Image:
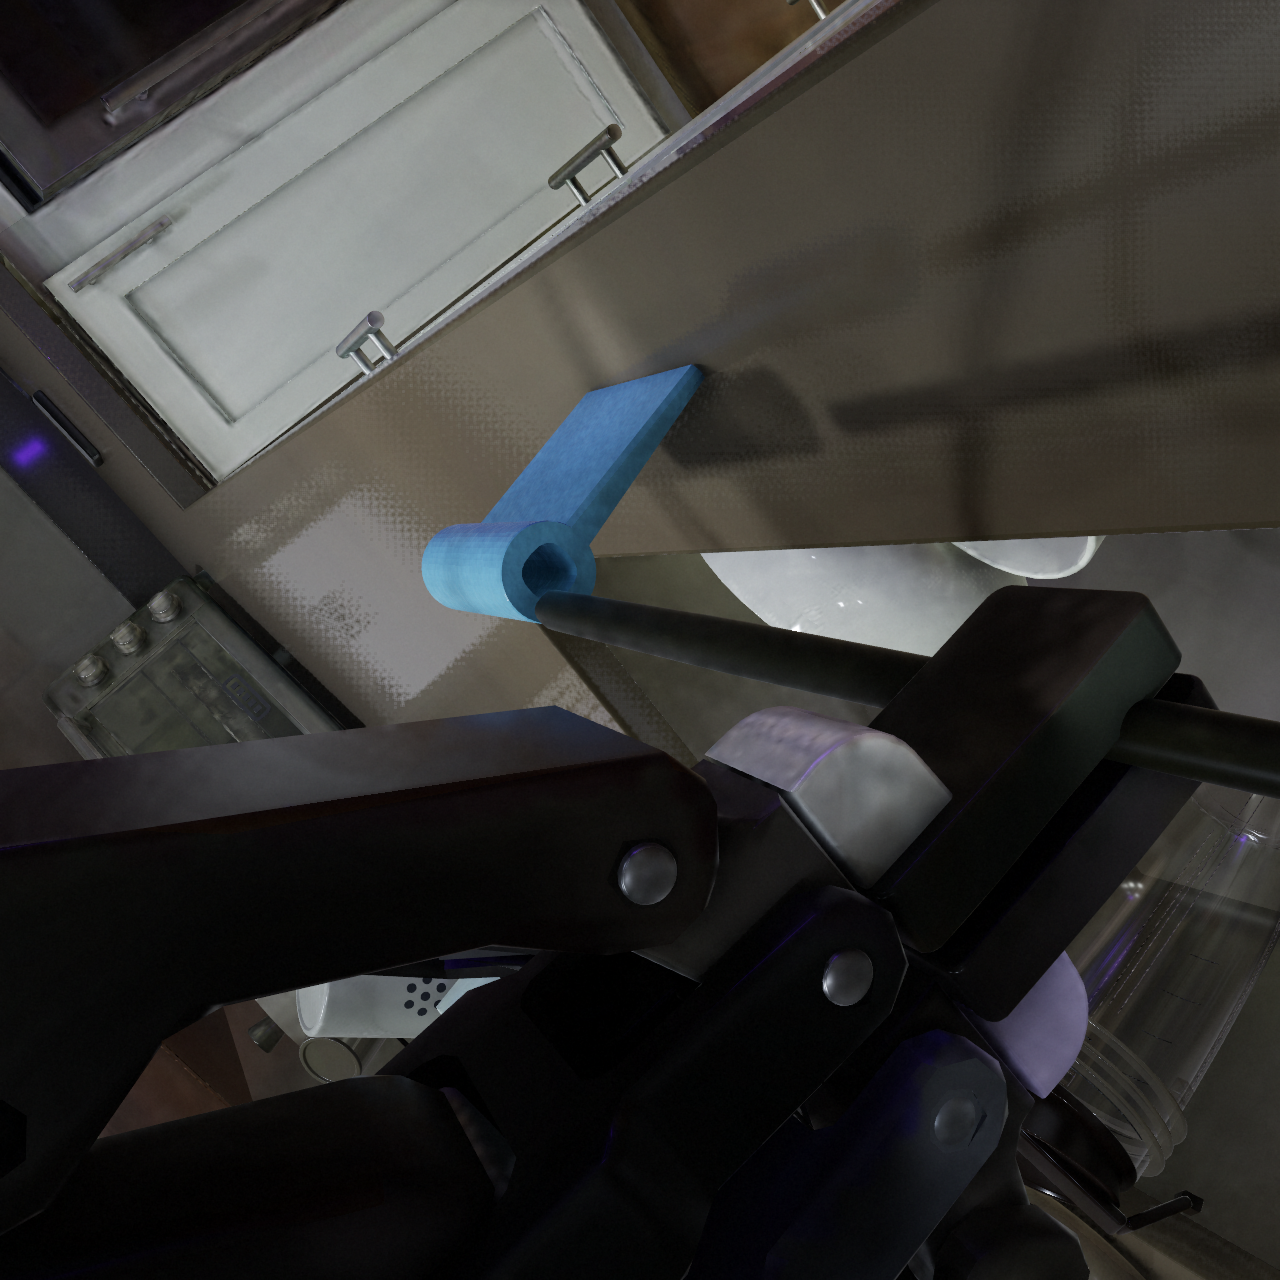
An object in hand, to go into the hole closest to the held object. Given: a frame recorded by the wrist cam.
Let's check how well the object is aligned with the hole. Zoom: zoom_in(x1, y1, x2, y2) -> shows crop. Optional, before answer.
zoom_in(410, 470, 650, 710)
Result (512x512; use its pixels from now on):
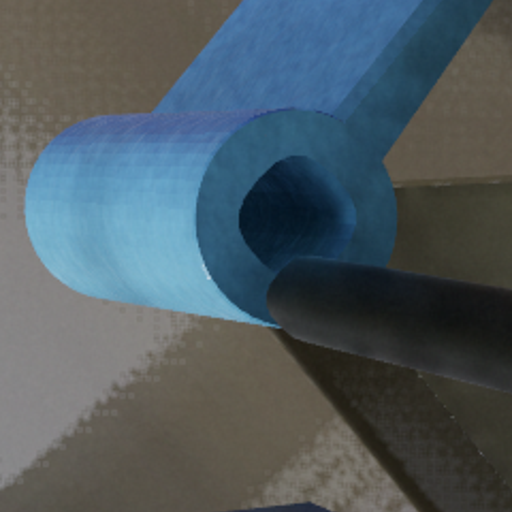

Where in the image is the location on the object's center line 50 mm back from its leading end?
(496, 337)

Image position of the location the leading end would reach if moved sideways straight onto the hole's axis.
(330, 220)

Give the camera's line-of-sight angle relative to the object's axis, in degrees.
19°

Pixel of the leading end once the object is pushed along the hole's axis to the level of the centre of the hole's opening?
(270, 293)

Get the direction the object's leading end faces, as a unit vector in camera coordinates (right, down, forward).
[-0.39, -0.09, 0.92]

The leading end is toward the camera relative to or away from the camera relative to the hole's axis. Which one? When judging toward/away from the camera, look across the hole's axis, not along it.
Toward

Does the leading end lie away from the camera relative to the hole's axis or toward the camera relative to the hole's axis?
Toward

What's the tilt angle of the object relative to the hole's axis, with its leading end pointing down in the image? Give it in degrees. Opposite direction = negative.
-1

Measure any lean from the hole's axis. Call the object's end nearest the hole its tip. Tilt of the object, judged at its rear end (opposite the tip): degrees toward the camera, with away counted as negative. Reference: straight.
3°

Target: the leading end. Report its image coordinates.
(302, 297)

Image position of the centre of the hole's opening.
(298, 218)

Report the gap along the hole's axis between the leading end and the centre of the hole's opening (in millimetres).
8.7 mm

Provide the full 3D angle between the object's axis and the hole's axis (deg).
4°
